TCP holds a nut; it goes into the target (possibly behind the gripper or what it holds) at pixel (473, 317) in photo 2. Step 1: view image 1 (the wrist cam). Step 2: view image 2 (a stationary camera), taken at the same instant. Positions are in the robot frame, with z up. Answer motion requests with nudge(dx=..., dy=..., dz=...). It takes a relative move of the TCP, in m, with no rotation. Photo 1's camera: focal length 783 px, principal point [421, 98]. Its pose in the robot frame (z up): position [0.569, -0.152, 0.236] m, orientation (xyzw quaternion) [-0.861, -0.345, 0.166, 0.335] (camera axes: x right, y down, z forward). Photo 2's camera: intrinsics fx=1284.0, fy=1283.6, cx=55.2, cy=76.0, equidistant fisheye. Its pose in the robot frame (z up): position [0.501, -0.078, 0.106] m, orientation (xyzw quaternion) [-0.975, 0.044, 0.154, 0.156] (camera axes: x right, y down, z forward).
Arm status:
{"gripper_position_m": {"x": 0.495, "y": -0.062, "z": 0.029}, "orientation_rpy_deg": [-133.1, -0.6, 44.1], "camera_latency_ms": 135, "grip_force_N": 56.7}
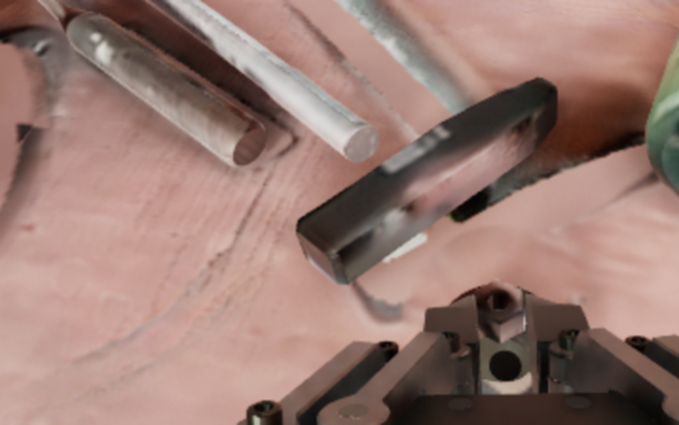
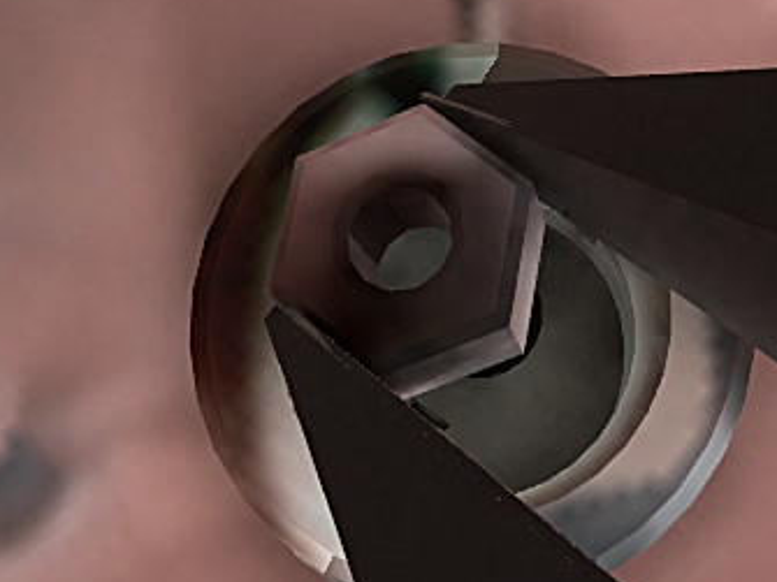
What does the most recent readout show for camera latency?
135 ms
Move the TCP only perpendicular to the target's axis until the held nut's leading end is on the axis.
nudge(dx=0.003, dy=-0.002, dz=0.000)
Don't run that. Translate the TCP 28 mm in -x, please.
nudge(dx=-0.028, dy=0.000, dz=0.000)
